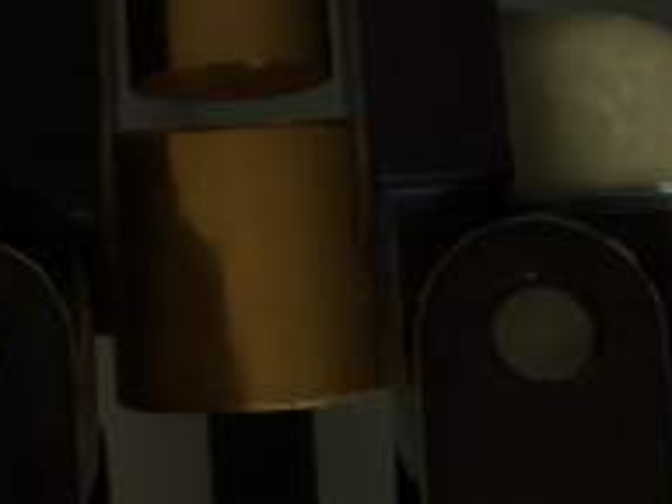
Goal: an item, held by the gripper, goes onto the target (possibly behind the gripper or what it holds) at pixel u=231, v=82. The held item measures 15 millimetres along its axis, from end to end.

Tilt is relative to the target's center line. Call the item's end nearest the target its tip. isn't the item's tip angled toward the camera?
yes
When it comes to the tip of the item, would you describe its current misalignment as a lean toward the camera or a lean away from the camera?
Toward
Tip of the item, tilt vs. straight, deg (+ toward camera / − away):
9°
